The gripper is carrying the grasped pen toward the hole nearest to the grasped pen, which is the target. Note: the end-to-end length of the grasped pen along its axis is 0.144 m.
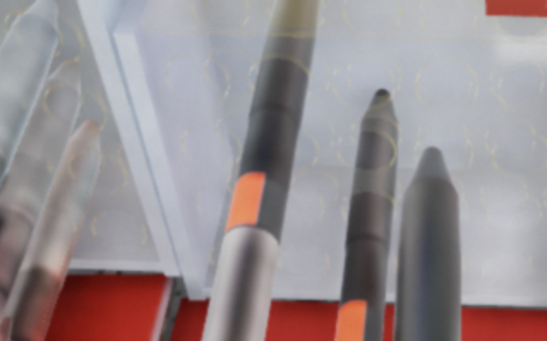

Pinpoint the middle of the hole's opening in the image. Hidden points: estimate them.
(446, 88)

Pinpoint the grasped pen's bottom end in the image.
(432, 151)

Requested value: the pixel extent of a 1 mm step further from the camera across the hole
4.1

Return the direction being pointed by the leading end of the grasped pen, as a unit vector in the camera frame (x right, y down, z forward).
[0.02, -0.78, 0.62]

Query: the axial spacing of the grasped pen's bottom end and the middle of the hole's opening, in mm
23.5

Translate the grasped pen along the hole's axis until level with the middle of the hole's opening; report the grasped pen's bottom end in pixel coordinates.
(434, 78)

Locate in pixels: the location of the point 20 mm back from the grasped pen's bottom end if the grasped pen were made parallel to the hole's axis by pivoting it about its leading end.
(430, 223)

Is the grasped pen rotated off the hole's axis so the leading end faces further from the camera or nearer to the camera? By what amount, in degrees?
1 deg nearer

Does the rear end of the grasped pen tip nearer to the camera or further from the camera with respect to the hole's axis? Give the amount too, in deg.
1 deg further

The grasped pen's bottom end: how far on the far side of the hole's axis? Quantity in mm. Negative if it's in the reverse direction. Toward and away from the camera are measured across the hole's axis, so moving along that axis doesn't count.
-2.3

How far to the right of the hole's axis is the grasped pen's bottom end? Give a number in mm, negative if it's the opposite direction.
-2.6

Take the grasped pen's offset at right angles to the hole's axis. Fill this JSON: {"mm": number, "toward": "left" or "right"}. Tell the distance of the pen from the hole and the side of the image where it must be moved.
{"mm": 2.6, "toward": "right"}
